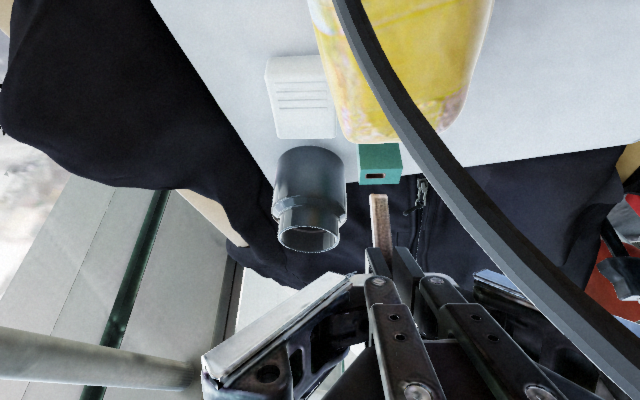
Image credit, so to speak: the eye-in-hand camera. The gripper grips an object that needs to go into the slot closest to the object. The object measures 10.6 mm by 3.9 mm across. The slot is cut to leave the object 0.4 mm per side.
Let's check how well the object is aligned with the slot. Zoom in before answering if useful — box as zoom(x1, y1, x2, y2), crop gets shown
zoom(300, 140, 440, 280)
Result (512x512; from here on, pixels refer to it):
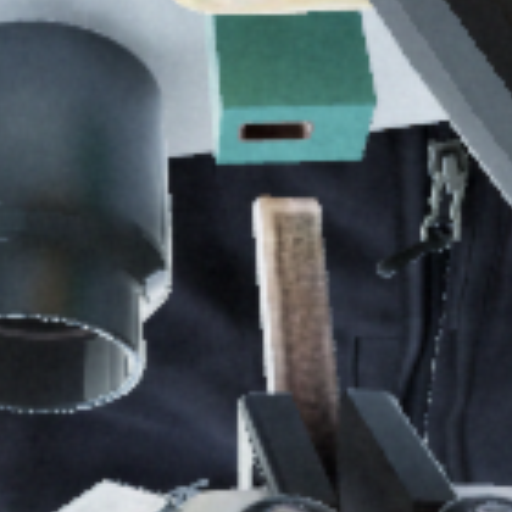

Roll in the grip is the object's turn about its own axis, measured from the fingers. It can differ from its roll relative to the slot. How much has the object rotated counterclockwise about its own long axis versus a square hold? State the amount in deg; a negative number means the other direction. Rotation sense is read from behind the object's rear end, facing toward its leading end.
-5

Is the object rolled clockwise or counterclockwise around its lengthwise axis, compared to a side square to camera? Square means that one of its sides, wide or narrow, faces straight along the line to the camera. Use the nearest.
Clockwise

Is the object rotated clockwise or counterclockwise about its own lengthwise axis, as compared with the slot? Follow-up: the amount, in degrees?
Clockwise, 7°

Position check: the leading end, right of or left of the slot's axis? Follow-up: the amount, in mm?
0 mm

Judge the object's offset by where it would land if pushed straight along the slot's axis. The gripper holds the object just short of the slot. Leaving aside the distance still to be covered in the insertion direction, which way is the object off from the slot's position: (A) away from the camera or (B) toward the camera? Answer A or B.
B

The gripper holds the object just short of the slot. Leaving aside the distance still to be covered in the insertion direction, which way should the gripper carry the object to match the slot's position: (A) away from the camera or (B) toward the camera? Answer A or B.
A

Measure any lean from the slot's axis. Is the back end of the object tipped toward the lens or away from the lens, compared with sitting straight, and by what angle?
Away from the lens, 9°

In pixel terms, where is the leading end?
(285, 200)

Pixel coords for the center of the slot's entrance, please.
(275, 131)

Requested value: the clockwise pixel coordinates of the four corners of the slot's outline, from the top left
(243, 124), (310, 122), (307, 139), (241, 140)

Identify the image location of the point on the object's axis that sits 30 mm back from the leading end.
(301, 375)

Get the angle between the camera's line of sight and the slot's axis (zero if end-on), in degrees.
53°

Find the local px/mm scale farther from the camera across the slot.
3.5

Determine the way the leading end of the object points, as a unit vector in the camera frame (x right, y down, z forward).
[-0.01, -0.91, 0.41]

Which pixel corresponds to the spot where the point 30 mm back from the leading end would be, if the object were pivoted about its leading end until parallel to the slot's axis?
(304, 364)

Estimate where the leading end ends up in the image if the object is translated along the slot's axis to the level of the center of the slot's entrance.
(276, 124)
